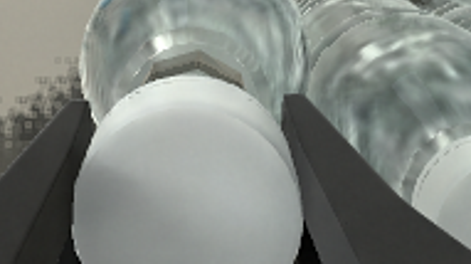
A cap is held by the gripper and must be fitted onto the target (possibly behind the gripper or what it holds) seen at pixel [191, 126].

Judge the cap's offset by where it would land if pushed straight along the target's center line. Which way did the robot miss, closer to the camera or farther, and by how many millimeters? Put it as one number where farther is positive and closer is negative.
-1.5 mm
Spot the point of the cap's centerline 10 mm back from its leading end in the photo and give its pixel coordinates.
(187,207)
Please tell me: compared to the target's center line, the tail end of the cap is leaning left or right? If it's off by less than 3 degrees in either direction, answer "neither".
neither
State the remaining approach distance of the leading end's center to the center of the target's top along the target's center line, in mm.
30.1 mm
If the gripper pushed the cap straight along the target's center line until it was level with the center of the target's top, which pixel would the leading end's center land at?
(193,117)
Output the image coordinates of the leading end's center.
(189,177)
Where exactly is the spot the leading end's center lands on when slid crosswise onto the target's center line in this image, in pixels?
(186,188)
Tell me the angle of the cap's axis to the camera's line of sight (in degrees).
21 degrees
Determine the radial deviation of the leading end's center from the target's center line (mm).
1.6 mm
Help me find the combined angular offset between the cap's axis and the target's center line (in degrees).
2 degrees
